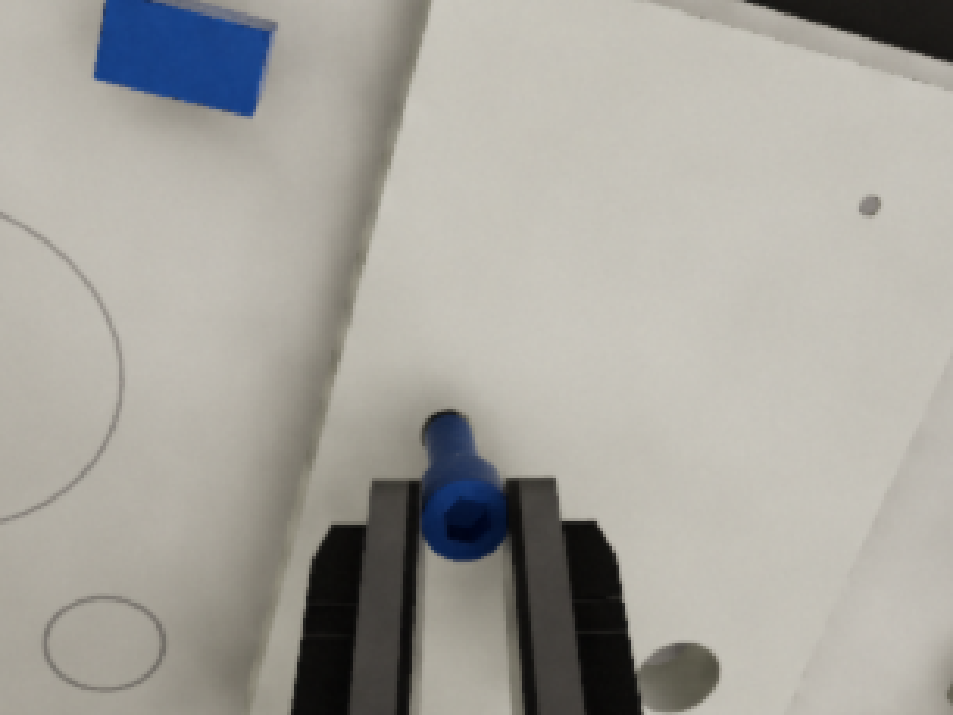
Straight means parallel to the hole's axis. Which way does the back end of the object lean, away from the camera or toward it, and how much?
Toward the camera, 6 degrees.
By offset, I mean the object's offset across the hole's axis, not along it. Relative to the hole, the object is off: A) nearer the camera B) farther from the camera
A
